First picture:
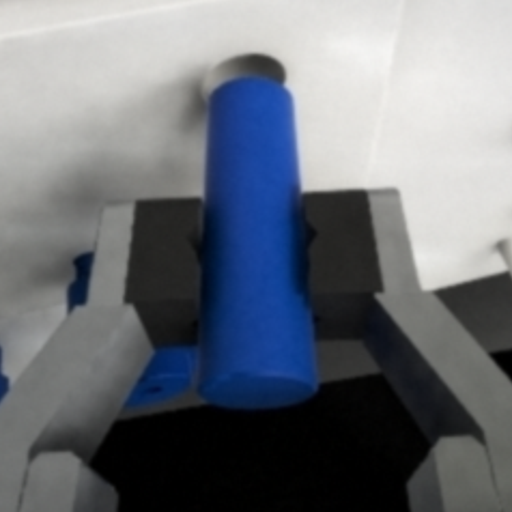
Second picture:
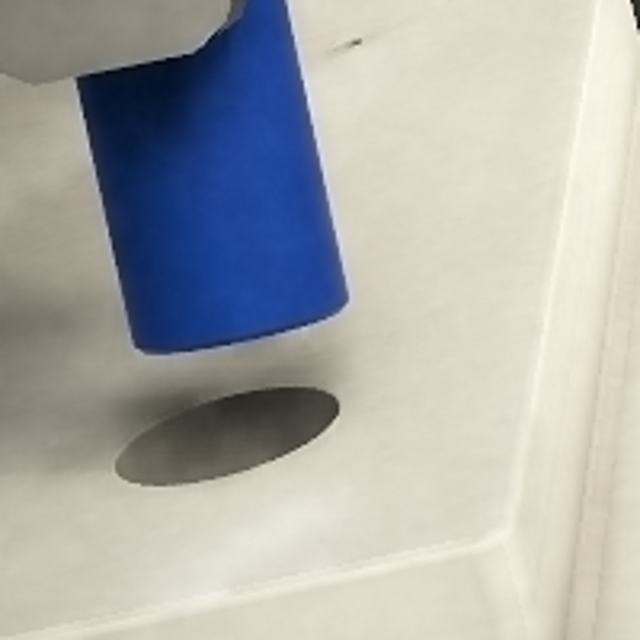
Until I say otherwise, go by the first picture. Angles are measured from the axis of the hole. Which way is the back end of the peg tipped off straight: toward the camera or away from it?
The back end is tipped toward the camera.
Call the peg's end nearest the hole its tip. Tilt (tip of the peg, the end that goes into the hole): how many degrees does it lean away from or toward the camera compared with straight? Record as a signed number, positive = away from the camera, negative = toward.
3°
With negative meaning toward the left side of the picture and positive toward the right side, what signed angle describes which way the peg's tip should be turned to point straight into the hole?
-11°
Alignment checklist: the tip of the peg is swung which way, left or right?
right
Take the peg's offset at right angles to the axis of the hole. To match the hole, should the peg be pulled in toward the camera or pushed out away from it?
Pushed out
